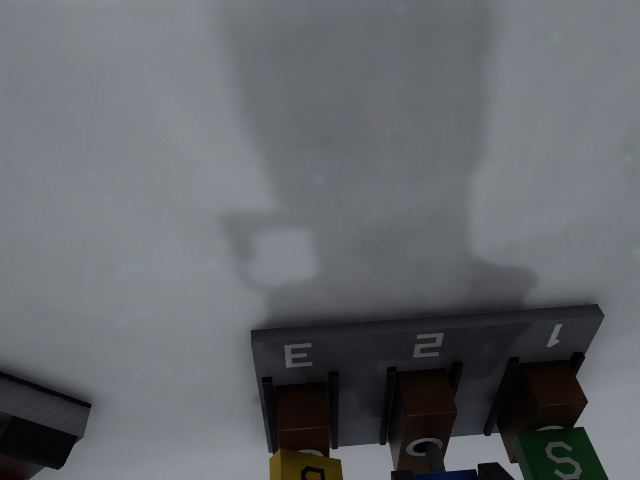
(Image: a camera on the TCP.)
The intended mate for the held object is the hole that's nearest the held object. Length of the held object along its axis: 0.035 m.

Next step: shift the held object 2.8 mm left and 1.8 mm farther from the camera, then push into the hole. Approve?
Not yet. Swing the held object's tail end 8° closer to the camera, pivoting on its leading end. Then make that move, and guide it straight in.

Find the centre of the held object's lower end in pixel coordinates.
[431, 445]

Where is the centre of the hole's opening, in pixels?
[424, 447]

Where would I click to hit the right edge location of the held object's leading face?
[438, 444]

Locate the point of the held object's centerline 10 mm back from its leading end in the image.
[437, 472]

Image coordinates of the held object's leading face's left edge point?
[424, 446]

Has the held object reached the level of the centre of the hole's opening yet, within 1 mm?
yes

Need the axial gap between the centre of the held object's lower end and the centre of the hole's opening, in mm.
0.6

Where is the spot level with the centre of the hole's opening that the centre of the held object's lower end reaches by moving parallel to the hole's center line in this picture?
[431, 443]

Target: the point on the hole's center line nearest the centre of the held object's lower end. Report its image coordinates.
[424, 448]

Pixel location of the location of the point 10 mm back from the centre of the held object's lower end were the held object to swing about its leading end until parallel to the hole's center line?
[438, 471]
